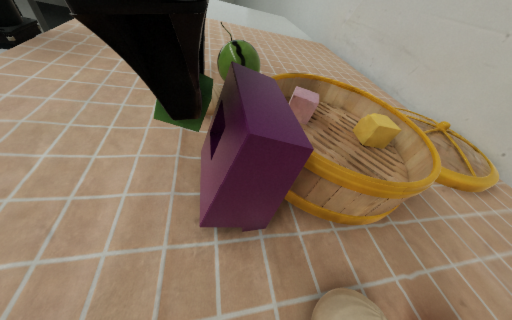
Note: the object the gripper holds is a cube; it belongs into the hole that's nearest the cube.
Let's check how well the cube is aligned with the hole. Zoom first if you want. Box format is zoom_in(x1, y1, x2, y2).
zoom_in(120, 30, 280, 190)
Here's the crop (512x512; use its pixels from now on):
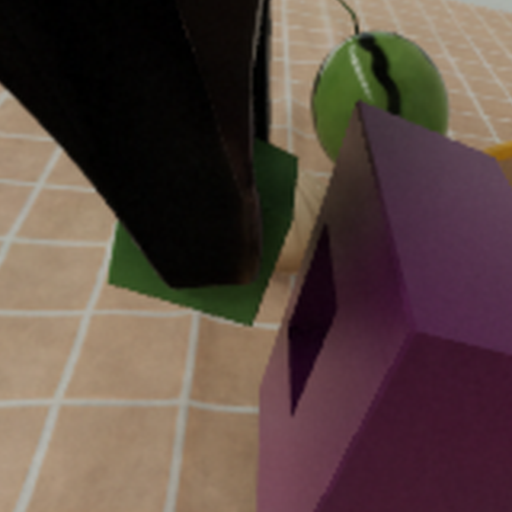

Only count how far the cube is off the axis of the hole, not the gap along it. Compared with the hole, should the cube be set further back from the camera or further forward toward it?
Further forward

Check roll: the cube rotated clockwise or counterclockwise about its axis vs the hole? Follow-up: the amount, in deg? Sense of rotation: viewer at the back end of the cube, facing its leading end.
0°

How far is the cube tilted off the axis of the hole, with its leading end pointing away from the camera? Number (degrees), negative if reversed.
-2

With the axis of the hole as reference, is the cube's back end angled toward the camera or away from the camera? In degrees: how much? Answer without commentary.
away, 2°

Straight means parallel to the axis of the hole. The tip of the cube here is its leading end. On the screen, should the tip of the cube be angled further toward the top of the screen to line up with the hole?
Yes

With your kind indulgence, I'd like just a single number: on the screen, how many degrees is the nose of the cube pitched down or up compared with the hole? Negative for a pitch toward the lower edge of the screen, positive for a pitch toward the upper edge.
-5°

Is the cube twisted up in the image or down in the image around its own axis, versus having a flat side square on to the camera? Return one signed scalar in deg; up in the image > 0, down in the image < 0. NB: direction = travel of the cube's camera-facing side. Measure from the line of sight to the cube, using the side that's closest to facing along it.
-30

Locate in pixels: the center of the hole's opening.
(308, 318)

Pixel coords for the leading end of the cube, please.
(276, 241)

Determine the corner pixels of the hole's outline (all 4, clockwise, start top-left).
(326, 215), (337, 309), (290, 423), (288, 325)

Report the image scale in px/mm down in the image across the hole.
4.2

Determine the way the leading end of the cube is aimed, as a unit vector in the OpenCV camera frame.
[0.87, 0.25, 0.42]

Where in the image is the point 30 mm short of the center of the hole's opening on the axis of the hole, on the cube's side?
(174, 286)

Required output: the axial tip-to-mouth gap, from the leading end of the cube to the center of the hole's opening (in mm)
8.4 mm

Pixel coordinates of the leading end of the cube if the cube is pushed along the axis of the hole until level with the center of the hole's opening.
(308, 250)
